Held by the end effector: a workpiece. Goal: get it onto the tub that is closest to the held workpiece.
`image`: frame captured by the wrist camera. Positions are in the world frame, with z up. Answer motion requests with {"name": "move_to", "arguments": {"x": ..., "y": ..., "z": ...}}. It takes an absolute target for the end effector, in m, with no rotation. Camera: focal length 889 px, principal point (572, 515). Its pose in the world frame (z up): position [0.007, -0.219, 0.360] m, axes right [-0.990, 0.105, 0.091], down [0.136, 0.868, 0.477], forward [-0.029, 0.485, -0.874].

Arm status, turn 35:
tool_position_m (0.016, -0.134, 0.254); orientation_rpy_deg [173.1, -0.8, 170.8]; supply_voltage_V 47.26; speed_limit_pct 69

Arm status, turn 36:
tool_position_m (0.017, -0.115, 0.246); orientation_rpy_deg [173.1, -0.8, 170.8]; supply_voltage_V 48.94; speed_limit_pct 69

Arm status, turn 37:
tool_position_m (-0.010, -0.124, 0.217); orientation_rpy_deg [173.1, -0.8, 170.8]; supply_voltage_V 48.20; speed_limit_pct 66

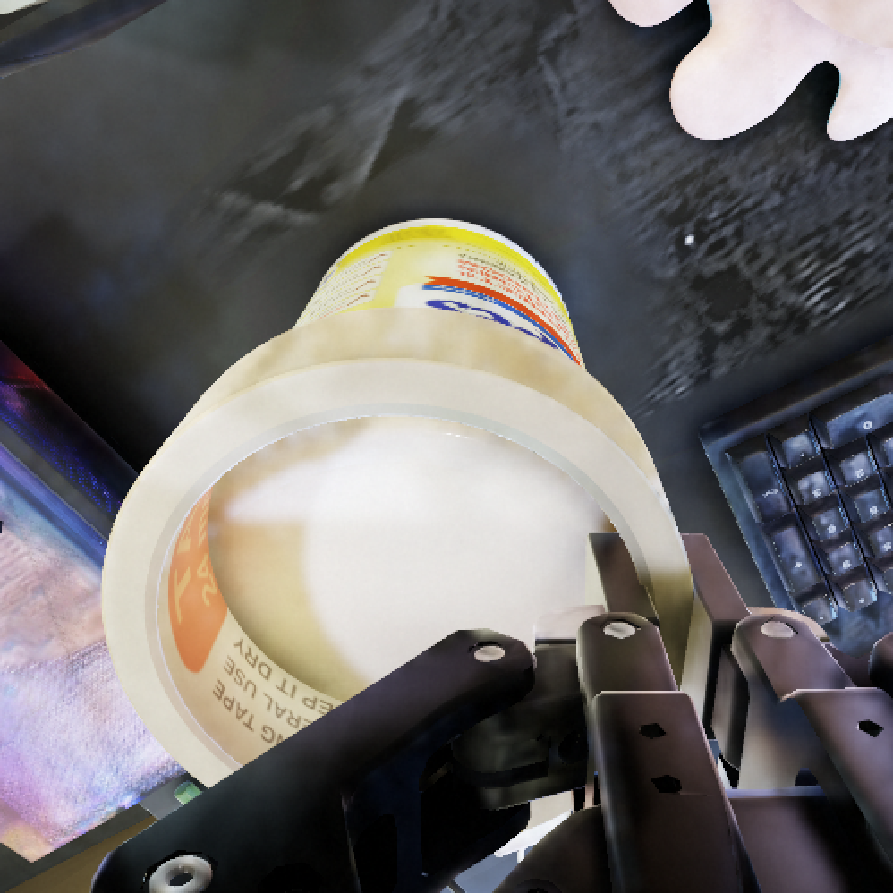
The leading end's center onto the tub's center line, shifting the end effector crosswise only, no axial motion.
{"name": "move_to", "arguments": {"x": -0.002, "y": -0.098, "z": 0.217}}
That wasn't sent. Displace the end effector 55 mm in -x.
{"name": "move_to", "arguments": {"x": -0.065, "y": -0.124, "z": 0.217}}
